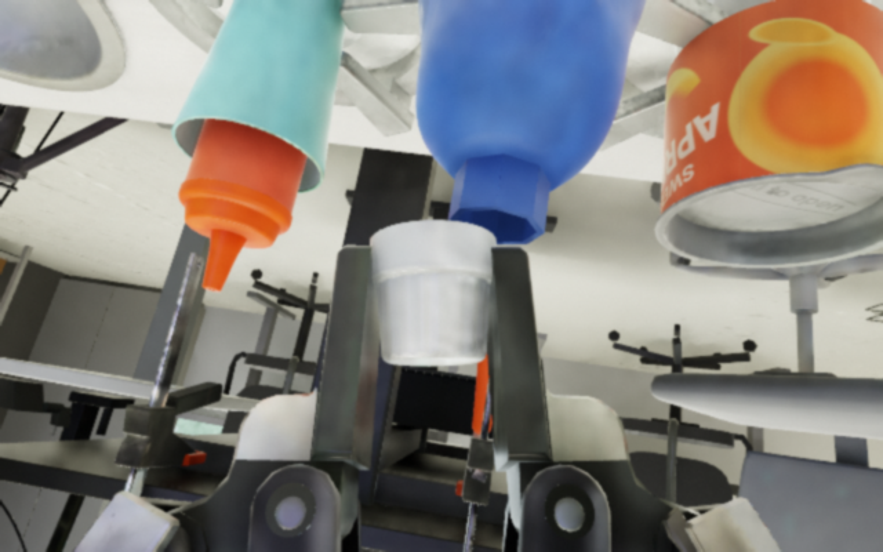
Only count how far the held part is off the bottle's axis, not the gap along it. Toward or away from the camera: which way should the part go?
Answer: Away from the camera
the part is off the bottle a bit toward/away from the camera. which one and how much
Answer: toward, 2.1 mm
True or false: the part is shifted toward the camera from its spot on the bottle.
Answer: True
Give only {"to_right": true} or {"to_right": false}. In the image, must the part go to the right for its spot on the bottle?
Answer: {"to_right": true}
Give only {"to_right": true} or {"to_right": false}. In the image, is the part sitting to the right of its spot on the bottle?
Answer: {"to_right": false}
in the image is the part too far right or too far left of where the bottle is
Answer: too far left
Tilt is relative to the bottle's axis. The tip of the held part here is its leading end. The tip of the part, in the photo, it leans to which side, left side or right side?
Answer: left
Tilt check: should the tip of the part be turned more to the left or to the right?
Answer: right
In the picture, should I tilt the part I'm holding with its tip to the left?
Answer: No
